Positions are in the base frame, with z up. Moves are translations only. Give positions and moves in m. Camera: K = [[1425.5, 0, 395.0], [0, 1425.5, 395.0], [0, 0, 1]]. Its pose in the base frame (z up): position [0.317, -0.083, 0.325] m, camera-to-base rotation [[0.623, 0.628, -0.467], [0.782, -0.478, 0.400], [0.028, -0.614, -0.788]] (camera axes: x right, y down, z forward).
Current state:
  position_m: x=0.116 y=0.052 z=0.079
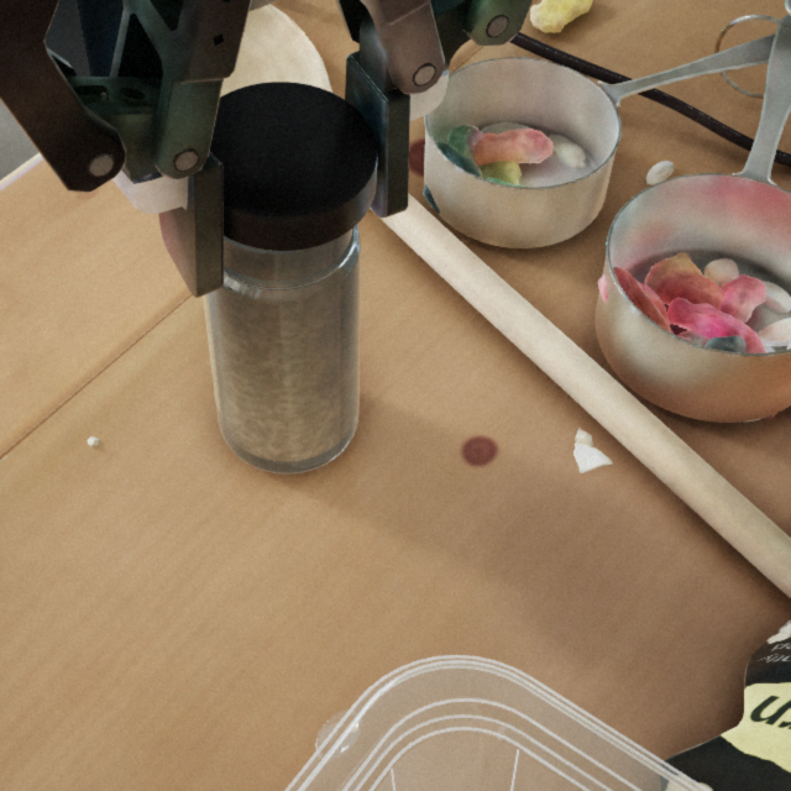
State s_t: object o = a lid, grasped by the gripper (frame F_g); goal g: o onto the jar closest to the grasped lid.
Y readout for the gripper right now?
0.052
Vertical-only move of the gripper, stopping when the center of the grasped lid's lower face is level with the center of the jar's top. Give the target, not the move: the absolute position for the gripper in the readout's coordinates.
x=0.116 y=0.052 z=0.071
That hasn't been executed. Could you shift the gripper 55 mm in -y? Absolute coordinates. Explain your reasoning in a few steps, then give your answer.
Now at x=0.116 y=0.052 z=0.079
Move by x=0.000 y=-0.055 z=0.000
x: 0.116 + 0.000 = 0.116
y: 0.052 - 0.055 = -0.003
z: 0.079 + 0.000 = 0.079
Answer: x=0.116 y=-0.003 z=0.079
